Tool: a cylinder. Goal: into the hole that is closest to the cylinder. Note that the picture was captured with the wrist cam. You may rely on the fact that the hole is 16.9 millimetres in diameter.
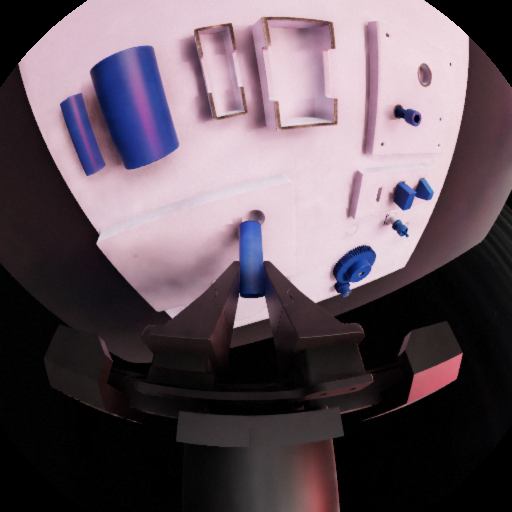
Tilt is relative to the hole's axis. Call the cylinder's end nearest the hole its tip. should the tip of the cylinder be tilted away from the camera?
yes
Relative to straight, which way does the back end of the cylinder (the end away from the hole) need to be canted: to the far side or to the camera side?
Camera side
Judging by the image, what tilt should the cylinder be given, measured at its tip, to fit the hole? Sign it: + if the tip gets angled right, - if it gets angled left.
-17°
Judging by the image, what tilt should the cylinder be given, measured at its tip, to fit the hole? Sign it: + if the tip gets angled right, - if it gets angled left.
-17°
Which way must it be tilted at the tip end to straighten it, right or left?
left
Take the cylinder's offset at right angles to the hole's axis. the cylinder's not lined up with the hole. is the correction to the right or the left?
to the right
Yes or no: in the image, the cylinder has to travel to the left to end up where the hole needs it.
No
